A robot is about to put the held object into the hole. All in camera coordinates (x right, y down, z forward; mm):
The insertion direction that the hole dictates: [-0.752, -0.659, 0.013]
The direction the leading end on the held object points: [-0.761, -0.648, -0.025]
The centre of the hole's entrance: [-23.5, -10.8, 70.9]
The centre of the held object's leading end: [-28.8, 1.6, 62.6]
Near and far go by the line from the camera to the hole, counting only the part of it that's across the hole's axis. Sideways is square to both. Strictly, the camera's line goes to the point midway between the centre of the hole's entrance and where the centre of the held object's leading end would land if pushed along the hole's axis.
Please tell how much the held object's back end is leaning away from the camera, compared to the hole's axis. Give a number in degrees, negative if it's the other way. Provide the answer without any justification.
2.0

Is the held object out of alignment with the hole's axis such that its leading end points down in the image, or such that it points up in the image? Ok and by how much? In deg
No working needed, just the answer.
1.2° down

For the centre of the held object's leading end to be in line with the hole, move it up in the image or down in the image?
Up

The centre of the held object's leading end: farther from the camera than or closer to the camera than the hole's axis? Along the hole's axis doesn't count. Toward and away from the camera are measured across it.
Closer
